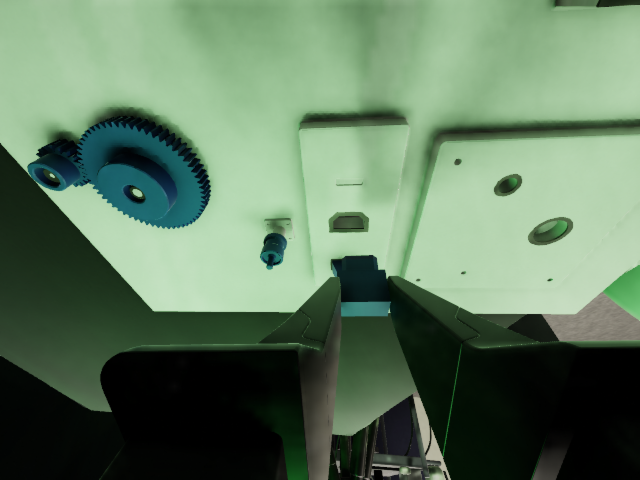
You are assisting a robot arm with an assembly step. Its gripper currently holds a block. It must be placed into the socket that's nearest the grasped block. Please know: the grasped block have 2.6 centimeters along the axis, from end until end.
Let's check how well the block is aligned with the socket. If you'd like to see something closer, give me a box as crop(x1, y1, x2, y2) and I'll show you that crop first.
crop(300, 200, 450, 350)
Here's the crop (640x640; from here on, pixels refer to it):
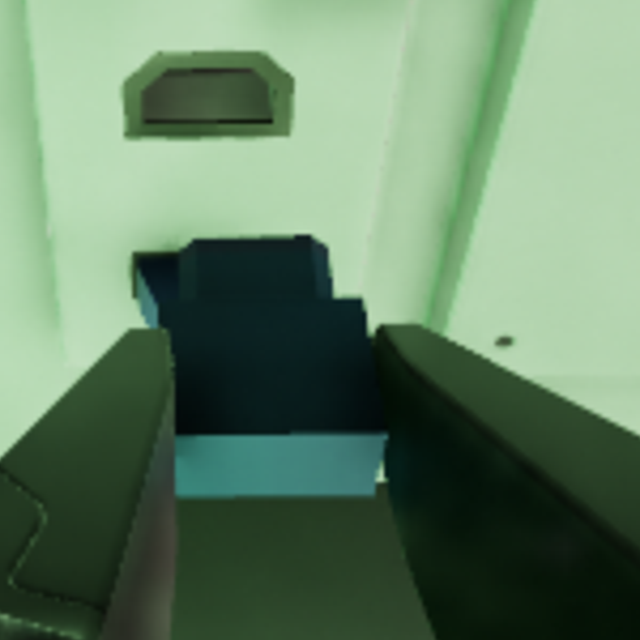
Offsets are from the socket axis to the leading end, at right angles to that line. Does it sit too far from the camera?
No.
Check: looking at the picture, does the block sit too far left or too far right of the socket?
Too far right
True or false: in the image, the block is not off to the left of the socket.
True
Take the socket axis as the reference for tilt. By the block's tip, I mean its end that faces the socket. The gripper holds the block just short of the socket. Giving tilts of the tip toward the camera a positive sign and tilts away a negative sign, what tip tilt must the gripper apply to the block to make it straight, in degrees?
-3°
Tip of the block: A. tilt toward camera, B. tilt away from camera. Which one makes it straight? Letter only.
B
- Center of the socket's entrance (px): (208,97)
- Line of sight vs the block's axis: 51°
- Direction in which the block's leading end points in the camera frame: [0.04, -0.72, 0.70]
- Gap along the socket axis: 33.2 mm
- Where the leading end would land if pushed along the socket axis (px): (234,79)
